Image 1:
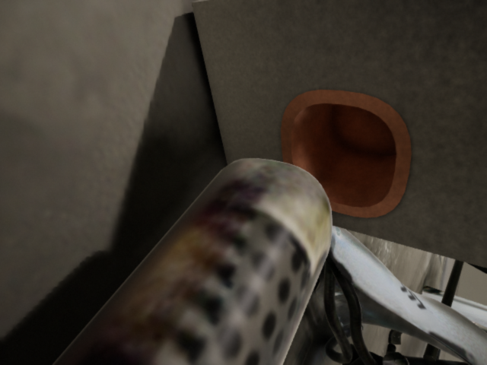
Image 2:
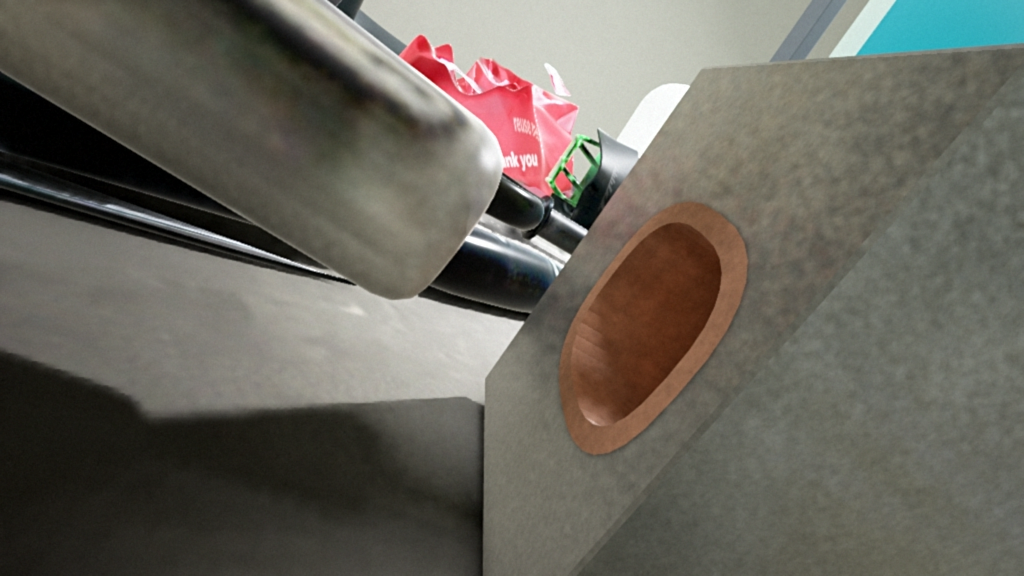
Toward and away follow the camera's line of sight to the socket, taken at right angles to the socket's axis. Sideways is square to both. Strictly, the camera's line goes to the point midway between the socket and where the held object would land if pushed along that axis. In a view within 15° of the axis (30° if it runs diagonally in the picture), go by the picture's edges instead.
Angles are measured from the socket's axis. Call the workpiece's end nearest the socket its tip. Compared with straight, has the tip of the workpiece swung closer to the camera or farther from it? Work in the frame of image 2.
farther

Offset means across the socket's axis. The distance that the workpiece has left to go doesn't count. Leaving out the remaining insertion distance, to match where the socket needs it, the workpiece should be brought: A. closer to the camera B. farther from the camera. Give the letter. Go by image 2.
A

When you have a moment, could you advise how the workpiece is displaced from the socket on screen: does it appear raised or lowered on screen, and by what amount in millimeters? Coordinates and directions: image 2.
Lowered, 1.9 mm

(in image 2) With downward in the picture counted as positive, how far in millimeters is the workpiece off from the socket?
+1.9 mm

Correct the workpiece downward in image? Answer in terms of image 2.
No

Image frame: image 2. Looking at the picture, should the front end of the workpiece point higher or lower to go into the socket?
higher

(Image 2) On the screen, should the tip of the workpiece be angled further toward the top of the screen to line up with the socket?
Yes

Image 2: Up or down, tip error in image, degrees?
Down 4°
